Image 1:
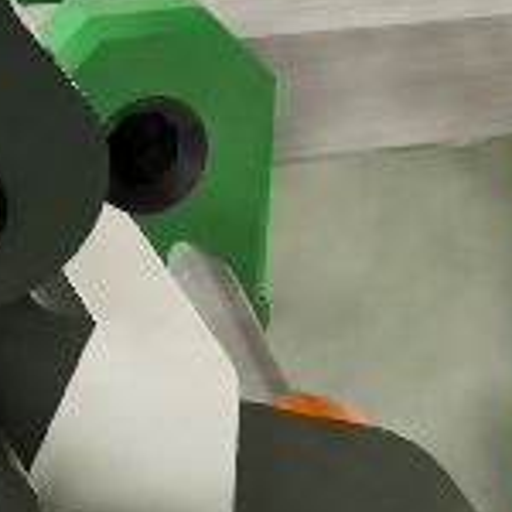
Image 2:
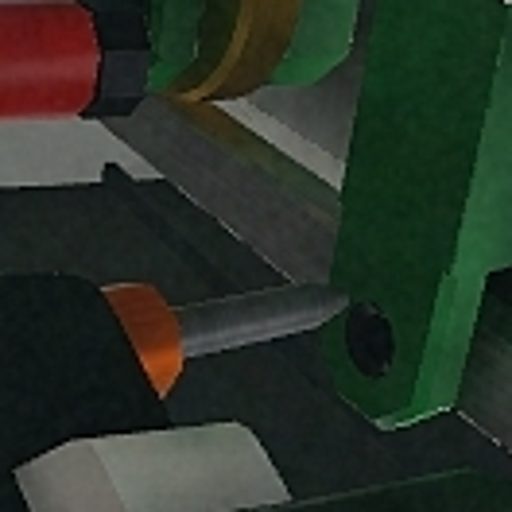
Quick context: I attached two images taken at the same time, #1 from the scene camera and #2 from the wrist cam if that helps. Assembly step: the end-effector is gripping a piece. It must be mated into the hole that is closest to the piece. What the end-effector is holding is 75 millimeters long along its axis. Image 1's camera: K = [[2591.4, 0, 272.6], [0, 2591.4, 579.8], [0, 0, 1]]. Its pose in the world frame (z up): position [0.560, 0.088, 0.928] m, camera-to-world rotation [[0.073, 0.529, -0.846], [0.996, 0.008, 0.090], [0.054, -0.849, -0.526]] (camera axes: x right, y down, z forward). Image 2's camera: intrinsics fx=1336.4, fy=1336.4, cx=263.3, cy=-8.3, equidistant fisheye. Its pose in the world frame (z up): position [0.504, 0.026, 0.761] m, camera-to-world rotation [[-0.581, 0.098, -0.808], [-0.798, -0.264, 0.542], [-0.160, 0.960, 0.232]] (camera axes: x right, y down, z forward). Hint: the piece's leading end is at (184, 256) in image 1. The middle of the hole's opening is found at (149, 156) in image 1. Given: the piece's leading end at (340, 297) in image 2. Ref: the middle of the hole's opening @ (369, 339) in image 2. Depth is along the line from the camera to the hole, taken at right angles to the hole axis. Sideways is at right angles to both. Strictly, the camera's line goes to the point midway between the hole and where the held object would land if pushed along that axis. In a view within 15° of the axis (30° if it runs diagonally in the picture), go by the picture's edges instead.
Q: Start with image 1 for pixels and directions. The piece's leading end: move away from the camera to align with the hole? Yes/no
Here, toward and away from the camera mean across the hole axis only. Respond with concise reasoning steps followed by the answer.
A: Image 1: leading end at (184, 256), hole at (149, 156)
Image 2: leading end at (340, 297), hole at (369, 339)
Let g be the gap along the axis, d the offset away from image 1's camera, and s the offset to the right in image 1
s ≈ -3.7 mm
In image 1 it looks 7.8 mm out along the axis: 0.52 g + 0.85 d + 0.01 s = 7.8
In image 2 it looks 2.5 mm out along the axis: 0.79 g + 0.07 d + 0.61 s = 2.5
Solving: g = 5.5 mm, d = 5.9 mm
So: No
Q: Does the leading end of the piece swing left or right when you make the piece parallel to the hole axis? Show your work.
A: Leading end at (184, 256)
20 mm back along its center line: (244, 379)
If it were straight, that would be at (283, 361)
The difference has a component of 40.7 px left
At about 13.04 px/mm, that's 40.7 / 13.04 = 3.1 mm
Its back end leans asin(3.1 / 20) = 9° that way, so its leading end points right
So: Left
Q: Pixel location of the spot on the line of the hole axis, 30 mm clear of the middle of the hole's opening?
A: (299, 308)
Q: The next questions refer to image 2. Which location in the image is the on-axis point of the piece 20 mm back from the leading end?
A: (228, 322)
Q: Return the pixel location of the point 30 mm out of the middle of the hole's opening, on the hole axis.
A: (177, 376)
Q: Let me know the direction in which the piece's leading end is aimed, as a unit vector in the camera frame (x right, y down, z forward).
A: [0.71, 0.01, 0.70]
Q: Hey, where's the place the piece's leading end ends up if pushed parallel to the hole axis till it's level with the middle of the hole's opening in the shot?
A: (373, 292)
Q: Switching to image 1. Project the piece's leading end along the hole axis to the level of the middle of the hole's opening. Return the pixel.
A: (158, 229)
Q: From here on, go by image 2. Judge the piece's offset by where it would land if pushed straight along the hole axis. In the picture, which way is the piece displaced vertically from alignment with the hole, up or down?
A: Up
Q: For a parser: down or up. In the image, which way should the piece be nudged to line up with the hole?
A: down
